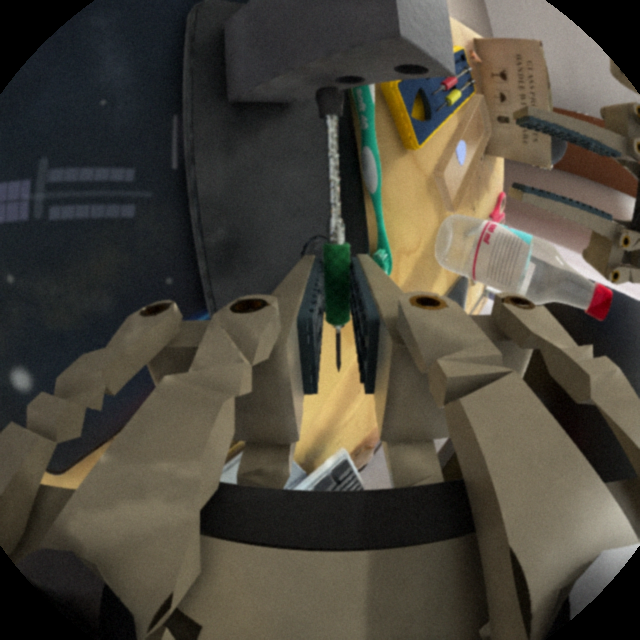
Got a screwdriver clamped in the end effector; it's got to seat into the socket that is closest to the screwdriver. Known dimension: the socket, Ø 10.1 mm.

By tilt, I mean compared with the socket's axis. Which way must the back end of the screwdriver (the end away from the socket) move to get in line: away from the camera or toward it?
Away from the camera

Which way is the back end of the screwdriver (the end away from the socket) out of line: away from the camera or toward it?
Toward it

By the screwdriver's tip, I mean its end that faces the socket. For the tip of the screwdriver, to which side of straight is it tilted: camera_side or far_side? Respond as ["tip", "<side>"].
["tip", "far_side"]

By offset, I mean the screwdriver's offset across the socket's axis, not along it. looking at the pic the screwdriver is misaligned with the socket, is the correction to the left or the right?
to the right

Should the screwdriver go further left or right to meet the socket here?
right

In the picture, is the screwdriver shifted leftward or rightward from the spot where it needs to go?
It's shifted leftward.

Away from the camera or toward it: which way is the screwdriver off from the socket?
toward

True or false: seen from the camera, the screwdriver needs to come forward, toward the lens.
False
